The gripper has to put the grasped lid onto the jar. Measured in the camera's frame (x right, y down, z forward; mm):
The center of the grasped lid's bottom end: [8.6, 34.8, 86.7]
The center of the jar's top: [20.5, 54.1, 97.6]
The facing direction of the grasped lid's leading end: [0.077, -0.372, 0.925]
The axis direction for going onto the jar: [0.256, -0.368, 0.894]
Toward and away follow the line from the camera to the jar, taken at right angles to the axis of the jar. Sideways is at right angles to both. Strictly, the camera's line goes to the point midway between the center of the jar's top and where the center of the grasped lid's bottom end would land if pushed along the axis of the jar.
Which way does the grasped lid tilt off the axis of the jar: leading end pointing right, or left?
Left
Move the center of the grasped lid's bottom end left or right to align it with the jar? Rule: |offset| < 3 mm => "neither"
Right
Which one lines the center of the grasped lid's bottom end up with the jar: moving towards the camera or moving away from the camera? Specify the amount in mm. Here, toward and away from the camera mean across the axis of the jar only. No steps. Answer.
21.5 mm away
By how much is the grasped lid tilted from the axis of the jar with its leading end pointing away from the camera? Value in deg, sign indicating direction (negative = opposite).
1
